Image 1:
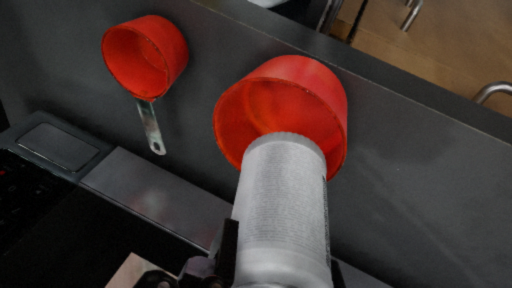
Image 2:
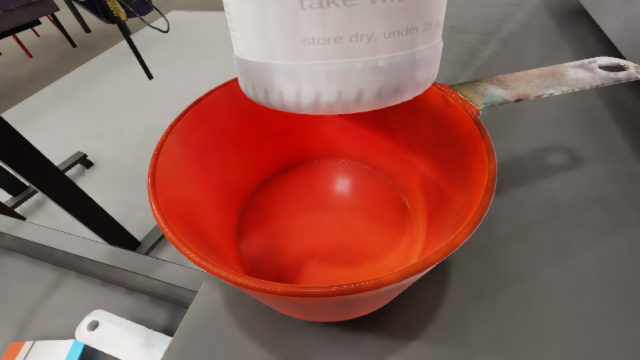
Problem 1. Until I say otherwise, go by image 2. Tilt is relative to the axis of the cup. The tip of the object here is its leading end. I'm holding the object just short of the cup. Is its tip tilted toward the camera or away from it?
Toward the camera.

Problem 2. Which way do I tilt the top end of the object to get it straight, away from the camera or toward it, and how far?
Toward the camera, 14 degrees

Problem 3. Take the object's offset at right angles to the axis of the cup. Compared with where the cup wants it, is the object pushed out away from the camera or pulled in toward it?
Pushed out

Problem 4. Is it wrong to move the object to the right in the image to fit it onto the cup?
Yes

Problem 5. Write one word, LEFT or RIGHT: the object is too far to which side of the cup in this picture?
RIGHT

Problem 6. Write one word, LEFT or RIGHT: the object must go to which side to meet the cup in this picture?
LEFT
